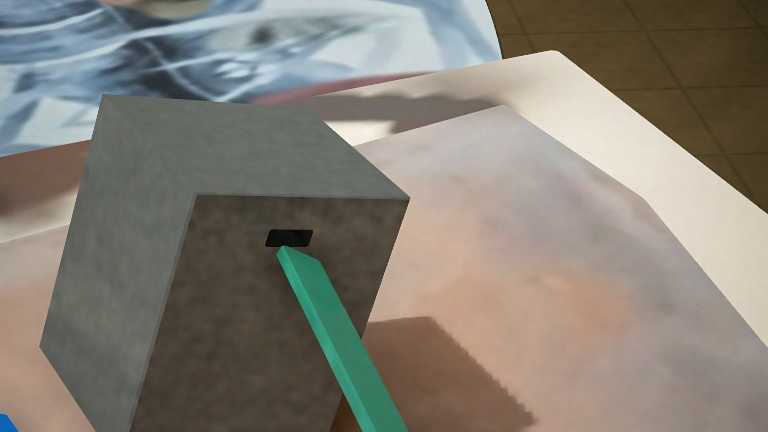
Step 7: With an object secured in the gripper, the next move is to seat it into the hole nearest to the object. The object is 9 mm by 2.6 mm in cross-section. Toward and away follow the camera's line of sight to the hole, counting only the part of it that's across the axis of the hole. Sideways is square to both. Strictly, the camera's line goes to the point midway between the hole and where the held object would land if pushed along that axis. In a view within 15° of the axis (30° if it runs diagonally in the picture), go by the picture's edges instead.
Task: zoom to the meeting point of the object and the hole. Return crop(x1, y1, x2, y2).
crop(230, 200, 400, 370)
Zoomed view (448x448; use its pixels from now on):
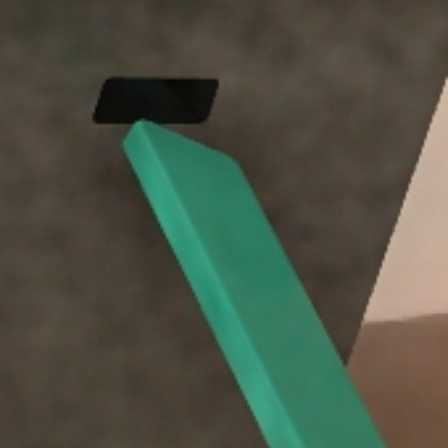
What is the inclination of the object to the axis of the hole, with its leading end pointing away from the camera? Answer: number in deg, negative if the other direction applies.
10
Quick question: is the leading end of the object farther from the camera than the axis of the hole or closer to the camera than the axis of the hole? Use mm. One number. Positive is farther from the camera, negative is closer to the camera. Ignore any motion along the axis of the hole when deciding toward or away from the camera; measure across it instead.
1.3
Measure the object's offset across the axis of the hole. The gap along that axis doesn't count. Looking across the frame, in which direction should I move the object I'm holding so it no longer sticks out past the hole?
To the right.
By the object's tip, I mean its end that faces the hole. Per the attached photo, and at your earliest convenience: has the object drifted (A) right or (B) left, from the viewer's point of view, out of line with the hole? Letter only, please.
B
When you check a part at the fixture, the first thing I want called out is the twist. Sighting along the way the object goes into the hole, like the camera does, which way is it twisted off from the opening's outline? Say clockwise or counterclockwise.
clockwise
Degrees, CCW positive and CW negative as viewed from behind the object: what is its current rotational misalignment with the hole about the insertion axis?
-15°
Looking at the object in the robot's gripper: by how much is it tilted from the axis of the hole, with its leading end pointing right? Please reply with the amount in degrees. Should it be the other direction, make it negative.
10
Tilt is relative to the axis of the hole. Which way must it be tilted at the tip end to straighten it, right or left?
left
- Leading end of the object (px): x=177, y=147
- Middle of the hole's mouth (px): x=156, y=100
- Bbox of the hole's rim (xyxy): [90, 77, 221, 123]
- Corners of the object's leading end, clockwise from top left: x=135, y=113, x=236, y=154, x=218, y=182, x=117, y=141
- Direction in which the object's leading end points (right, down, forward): [-0.31, -0.49, 0.82]
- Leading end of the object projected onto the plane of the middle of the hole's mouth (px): x=152, y=122
